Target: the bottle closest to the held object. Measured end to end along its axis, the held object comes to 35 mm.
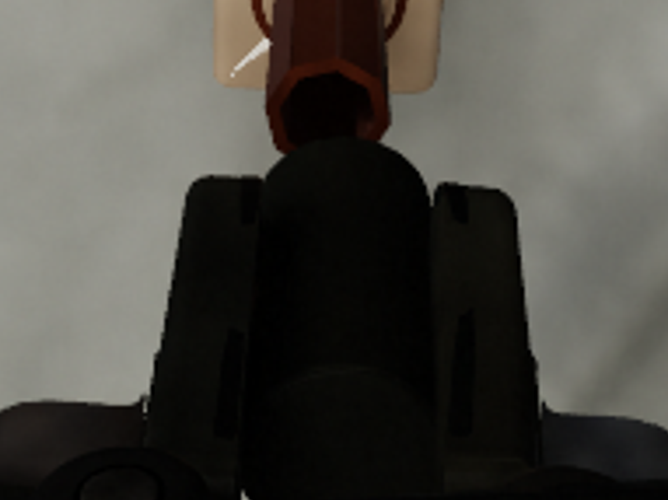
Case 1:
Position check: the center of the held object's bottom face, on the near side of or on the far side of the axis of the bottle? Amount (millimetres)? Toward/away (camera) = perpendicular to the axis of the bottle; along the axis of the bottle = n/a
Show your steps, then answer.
Leading end at (343, 212), bottle at (327, 115)
Gap along the axis ≈ 11.4 mm
Pushed straight on, it lands at (342, 157)
Its miss has a component of 41.9 px to the far side
Scale that way ≈ 9.06 px/mm
Offset = 41.9 / 9.06 = 4.6 mm
So: far side, 4.6 mm

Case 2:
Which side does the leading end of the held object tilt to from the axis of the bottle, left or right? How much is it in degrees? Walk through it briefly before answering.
Leading end at (343, 212)
30 mm back along its center line: (340, 418)
If it were straight, that would be at (343, 393)
The difference has a component of 3.5 px left
At about 12.47 px/mm, that's 3.5 / 12.47 = 0.3 mm
Its rear end leans asin(0.3 / 30) = 1° that way, so its leading end points right
So: right, 1°

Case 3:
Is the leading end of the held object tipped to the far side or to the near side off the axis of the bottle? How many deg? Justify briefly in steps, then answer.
Leading end at (343, 212)
30 mm back along its center line: (340, 418)
If it were straight, that would be at (343, 393)
The difference has a component of 25.5 px to the far side
At about 10.86 px/mm, that's 25.5 / 10.86 = 2.3 mm
Its rear end leans asin(2.3 / 30) = 4° that way, so its leading end points to the near side
So: near side, 4°
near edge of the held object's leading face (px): (343, 134)
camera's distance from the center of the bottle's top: 19.6 cm
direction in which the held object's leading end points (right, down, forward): [-0.07, -0.35, 0.94]
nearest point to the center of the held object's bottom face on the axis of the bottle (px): (327, 168)
